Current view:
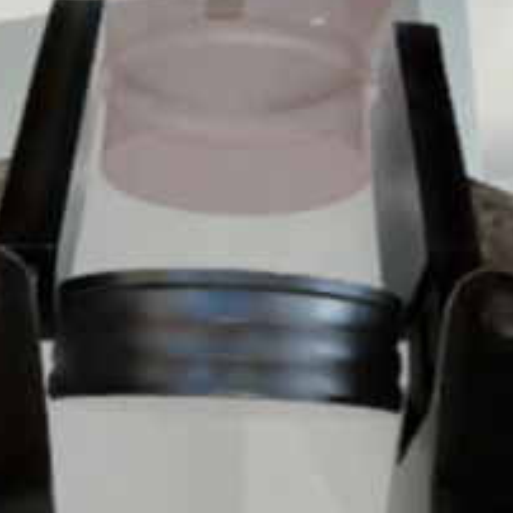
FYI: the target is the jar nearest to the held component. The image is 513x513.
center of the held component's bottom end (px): [230, 300]
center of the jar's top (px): [238, 175]
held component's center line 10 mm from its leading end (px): [223, 391]
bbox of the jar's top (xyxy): [100, 124, 372, 215]
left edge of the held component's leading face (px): [52, 291]
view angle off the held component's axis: 82 deg
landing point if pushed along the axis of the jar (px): [238, 173]
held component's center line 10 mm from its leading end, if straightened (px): [225, 390]
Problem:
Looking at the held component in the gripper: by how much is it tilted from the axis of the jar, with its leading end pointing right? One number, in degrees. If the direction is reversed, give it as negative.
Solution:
+1
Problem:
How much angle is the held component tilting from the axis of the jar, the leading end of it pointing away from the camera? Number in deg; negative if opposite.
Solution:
-4
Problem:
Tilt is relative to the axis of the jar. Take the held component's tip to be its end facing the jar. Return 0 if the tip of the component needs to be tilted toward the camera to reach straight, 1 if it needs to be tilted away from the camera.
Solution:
1
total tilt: 4 deg
